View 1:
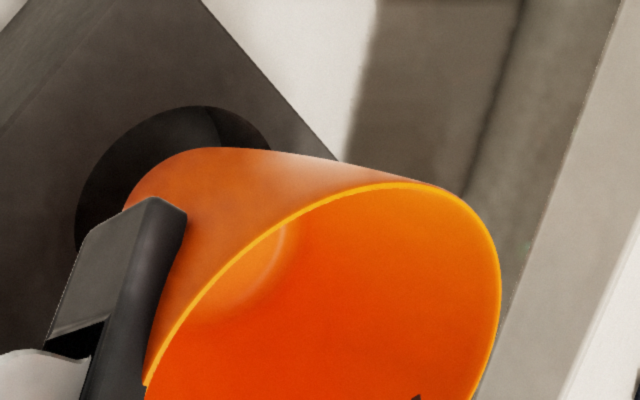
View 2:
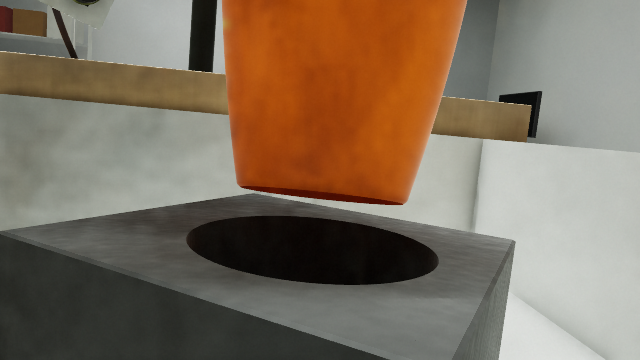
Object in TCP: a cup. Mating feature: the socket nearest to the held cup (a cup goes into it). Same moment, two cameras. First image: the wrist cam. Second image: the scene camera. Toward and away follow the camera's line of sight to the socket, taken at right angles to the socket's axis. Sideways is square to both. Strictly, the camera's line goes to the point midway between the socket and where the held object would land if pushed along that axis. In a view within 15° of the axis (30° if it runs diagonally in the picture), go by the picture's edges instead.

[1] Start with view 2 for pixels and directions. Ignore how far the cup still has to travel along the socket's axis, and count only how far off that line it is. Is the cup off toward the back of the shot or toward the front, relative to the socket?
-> Toward the back

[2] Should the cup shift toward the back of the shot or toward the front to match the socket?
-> Toward the front

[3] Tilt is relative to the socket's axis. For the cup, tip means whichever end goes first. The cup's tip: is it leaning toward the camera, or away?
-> toward

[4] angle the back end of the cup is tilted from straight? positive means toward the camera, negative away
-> -11°

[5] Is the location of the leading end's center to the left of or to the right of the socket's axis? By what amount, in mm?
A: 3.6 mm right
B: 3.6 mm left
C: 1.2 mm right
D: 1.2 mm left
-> C

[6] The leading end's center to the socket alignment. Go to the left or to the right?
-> left

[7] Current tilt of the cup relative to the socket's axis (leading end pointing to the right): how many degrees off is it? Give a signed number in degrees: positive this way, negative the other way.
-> -1

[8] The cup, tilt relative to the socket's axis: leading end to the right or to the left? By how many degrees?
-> left, 1°

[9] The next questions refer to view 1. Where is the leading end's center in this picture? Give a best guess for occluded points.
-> (204, 226)

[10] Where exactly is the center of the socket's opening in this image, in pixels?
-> (191, 214)

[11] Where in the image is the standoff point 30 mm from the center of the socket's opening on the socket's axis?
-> (242, 253)

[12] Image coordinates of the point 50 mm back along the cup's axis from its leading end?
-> (279, 308)

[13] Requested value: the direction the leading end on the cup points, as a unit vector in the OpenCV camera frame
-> [-0.52, -0.33, 0.79]

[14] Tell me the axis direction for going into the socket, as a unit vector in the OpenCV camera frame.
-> [-0.67, -0.36, 0.65]

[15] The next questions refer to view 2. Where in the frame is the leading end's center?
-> (321, 196)

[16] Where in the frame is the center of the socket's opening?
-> (313, 241)

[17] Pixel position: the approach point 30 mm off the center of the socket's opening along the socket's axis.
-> (322, 140)

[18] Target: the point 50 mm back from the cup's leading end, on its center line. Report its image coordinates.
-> (338, 35)

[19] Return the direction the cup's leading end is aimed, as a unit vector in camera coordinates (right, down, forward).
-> [-0.10, 0.99, -0.08]

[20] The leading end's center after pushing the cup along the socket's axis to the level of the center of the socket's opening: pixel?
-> (317, 239)

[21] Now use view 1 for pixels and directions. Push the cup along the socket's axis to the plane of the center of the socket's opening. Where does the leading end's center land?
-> (183, 210)
